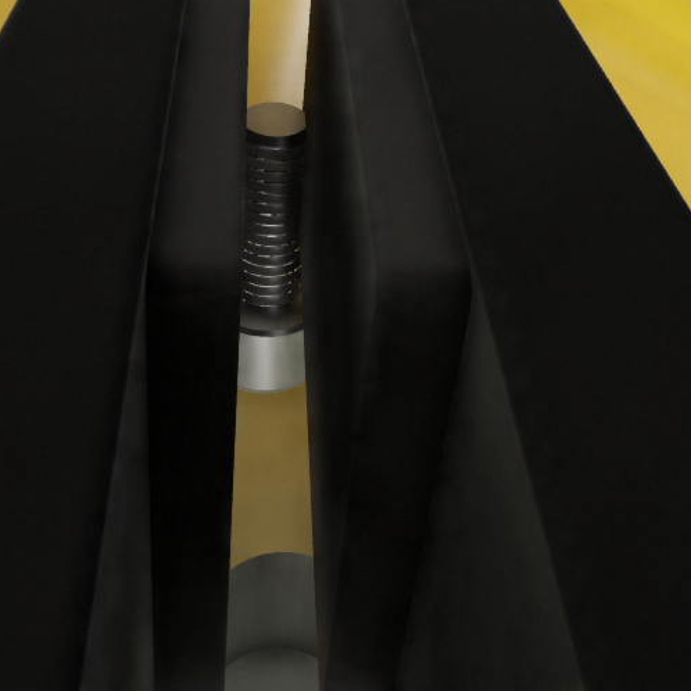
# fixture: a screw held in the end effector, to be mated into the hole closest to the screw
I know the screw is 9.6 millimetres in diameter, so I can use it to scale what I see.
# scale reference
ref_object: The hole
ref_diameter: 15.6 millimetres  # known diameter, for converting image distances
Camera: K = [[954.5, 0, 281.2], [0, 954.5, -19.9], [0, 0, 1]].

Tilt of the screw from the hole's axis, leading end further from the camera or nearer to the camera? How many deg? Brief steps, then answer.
If it were straight, the screw would be seen about 51° from end-on
It's seen about 47° from end-on
Its tail end leans 51 - 47 = 4° nearer to the camera, so its leading end points further from the camera
=> 4 deg further
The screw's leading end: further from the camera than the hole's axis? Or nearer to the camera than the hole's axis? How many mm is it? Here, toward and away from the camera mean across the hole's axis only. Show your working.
Leading end at [262, 349], hole at [288, 628]
Gap along the axis ≈ 29.9 mm
Pushed straight in, it lands at [246, 634]
Its miss has a component of 9.4 px nearer to the camera
Scale that way ≈ 10.79 px/mm
Offset = 9.4 / 10.79 = 0.9 mm
=> 0.9 mm nearer
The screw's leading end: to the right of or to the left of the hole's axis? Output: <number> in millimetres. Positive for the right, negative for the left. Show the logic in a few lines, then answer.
Leading end at [262, 349], hole at [288, 628]
Gap along the axis ≈ 29.9 mm
Pushed straight in, it lands at [246, 634]
Its miss has a component of 41.1 px to the left
Scale that way ≈ 11.36 px/mm
Offset = 41.1 / 11.36 = 3.6 mm
=> -3.6
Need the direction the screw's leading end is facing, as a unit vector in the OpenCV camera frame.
[-0.05, 0.92, 0.38]
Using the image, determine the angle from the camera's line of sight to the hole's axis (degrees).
38
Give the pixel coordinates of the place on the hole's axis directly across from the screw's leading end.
[308, 345]
